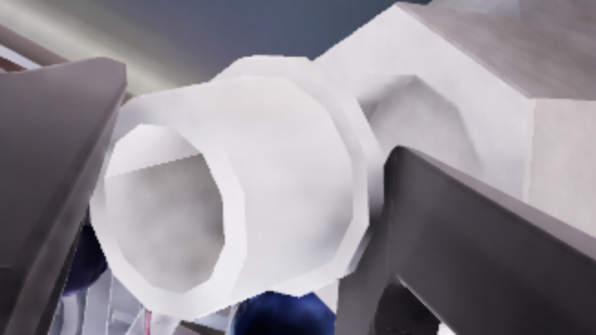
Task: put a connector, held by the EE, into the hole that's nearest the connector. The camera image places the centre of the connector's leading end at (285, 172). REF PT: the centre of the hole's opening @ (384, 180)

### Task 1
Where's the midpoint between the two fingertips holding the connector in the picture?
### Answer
(238, 162)
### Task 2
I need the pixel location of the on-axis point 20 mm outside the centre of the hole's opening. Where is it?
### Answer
(264, 185)
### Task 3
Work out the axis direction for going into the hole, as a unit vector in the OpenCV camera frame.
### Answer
[0.75, -0.01, 0.67]
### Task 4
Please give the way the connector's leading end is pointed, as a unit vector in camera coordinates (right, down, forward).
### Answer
[0.72, -0.17, 0.67]
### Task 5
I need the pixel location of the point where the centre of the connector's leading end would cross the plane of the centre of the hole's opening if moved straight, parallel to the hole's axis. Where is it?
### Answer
(405, 169)
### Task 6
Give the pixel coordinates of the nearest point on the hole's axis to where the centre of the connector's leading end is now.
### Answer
(264, 185)
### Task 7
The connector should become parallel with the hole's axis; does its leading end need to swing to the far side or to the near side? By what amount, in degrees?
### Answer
1° to the near side
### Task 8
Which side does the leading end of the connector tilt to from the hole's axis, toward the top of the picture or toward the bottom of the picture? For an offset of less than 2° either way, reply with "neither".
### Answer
Up
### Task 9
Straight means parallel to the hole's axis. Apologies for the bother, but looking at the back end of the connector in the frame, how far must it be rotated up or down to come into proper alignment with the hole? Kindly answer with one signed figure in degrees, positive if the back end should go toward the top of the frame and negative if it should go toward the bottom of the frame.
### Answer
+10°
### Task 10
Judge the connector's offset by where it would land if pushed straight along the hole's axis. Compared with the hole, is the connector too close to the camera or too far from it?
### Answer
Too close
